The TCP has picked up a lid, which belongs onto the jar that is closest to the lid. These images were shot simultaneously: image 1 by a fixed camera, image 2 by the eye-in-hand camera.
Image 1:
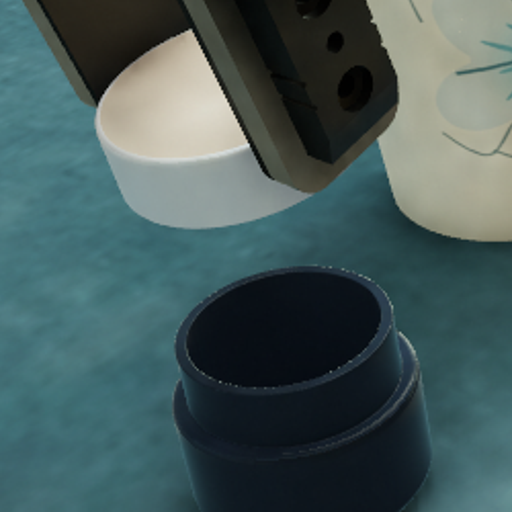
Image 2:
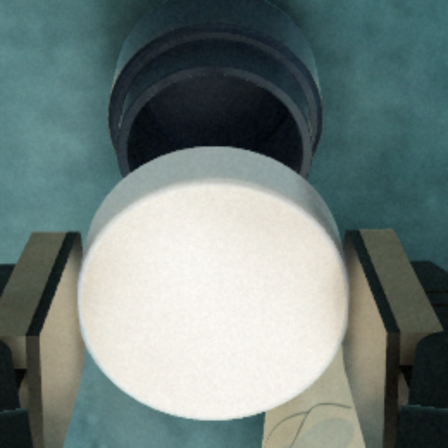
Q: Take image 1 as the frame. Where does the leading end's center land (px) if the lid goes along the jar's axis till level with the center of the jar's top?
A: [283, 325]
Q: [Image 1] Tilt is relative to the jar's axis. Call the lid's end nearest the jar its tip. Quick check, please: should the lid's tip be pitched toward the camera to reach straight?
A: Yes
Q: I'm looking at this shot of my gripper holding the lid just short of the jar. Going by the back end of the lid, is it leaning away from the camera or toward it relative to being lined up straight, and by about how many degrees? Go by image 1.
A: Toward the camera, 4°
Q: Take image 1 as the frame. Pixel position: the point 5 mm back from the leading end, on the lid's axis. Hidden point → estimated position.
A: [236, 120]
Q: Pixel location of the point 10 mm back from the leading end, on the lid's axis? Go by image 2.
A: [213, 298]
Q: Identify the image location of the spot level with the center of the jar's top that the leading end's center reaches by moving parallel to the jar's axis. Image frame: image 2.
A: [216, 154]
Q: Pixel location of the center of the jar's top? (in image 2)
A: [214, 153]
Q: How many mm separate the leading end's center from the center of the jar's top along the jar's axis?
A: 33.5 mm
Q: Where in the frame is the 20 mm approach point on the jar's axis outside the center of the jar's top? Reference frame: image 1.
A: [261, 223]
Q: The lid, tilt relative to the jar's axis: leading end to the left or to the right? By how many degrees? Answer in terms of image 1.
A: Right, 7°
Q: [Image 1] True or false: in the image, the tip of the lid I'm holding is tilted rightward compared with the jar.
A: True
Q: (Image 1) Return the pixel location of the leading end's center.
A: [245, 147]
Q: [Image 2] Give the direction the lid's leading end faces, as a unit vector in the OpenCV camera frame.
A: [-0.01, -0.33, 0.94]
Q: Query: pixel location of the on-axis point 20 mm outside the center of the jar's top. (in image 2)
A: [212, 214]
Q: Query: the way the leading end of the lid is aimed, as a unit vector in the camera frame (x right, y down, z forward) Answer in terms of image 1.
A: [0.24, 0.78, 0.58]
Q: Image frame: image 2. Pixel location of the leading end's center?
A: [213, 265]
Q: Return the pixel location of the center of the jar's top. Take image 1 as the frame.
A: [283, 326]
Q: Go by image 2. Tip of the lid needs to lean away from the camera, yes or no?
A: No
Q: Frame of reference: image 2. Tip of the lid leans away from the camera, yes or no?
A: Yes
